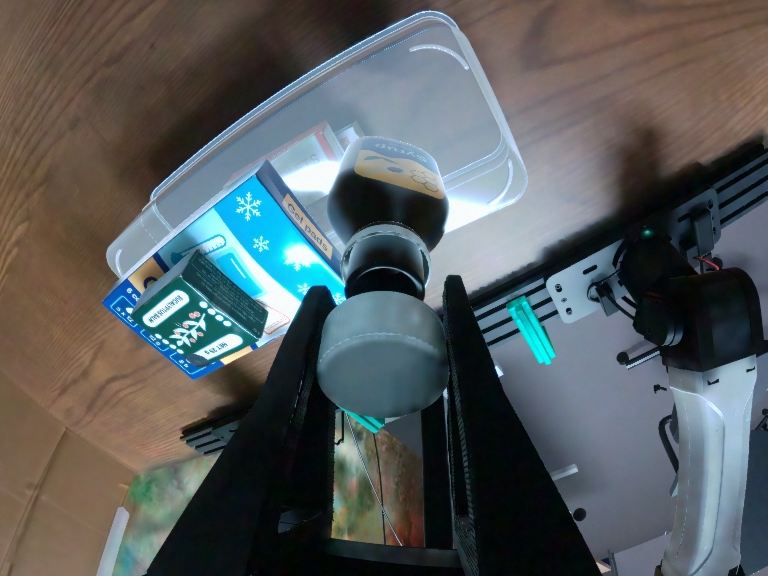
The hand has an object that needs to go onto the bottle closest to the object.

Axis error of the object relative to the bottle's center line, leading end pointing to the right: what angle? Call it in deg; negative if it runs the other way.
-1
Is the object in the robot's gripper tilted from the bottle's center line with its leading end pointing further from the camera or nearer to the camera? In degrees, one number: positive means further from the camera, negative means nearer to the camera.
1
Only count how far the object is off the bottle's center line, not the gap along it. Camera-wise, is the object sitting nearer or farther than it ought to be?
nearer
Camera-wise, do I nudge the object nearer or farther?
farther
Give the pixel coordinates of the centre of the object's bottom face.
(383, 339)
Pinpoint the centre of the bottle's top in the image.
(384, 294)
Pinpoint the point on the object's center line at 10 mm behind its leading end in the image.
(382, 369)
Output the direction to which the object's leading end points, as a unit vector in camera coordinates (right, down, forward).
[0.01, -0.59, 0.80]
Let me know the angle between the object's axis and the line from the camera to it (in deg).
44
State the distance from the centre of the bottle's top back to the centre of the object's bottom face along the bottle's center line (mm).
24.4
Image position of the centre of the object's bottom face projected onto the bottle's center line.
(382, 353)
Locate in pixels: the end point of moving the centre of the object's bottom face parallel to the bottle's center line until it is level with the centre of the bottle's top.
(385, 281)
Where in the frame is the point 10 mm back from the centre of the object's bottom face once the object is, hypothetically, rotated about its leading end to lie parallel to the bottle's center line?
(382, 370)
